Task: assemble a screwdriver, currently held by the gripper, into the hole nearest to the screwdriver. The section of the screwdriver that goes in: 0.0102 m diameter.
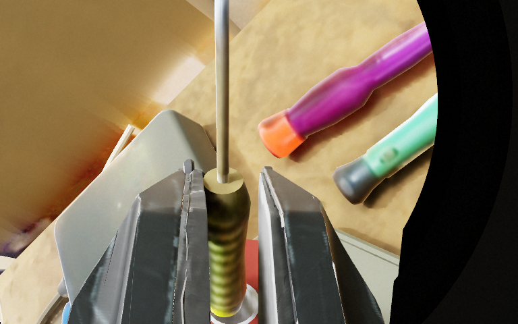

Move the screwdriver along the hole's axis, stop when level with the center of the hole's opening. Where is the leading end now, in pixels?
(225, 304)

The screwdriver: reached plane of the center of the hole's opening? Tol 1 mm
yes

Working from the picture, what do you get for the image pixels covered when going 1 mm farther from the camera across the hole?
3.4

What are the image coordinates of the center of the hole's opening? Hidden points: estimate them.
(231, 303)

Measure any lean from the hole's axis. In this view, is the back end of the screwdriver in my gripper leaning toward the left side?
No

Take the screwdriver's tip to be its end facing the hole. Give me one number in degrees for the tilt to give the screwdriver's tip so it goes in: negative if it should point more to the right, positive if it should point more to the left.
-2°

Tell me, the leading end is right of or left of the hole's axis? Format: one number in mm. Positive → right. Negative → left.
-1.7

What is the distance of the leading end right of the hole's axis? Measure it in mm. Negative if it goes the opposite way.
-1.7

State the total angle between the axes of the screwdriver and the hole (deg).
2°
